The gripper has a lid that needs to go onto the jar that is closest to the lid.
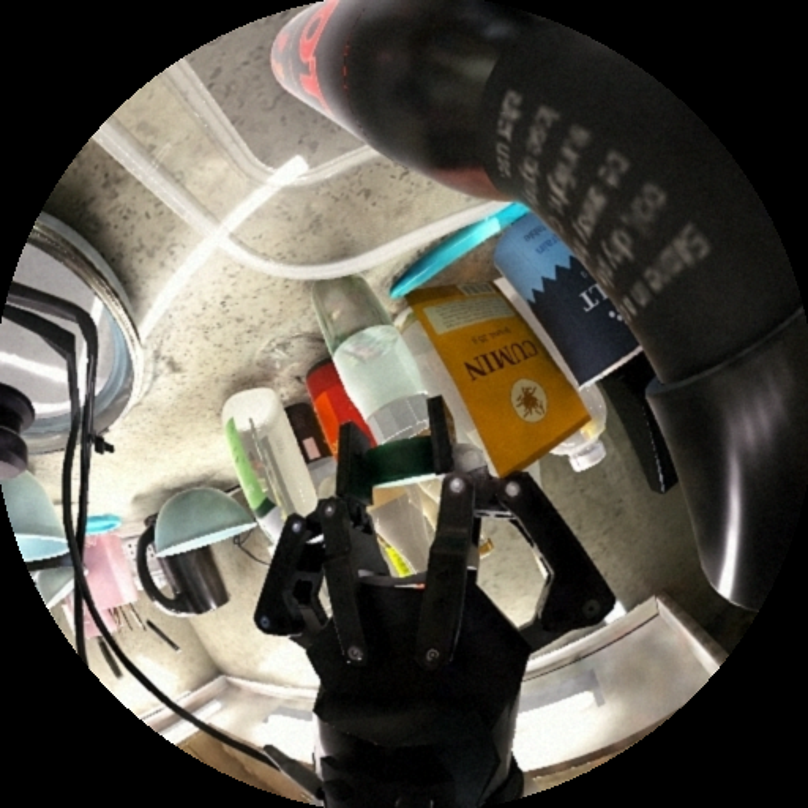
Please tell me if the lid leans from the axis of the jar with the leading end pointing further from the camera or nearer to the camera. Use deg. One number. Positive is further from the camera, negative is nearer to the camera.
6
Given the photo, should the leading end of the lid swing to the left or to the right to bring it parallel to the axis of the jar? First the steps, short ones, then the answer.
Leading end at (405, 446)
10 mm back along its center line: (409, 465)
If it were straight, that would be at (414, 464)
The difference has a component of 5.0 px to the left
At about 2.01 px/mm, that's 5.0 / 2.01 = 2.5 mm
Its back end leans asin(2.5 / 10) = 14° that way, so its leading end points to the right
Answer: Left
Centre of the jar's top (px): (409, 433)
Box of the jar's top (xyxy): [378, 416, 439, 448]
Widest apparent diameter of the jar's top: 68 px
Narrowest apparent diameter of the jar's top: 10 px
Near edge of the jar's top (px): (407, 427)
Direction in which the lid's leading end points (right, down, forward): [-0.20, -0.92, 0.34]
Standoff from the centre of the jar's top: 6.2 mm
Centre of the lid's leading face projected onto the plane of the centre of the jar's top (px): (400, 435)
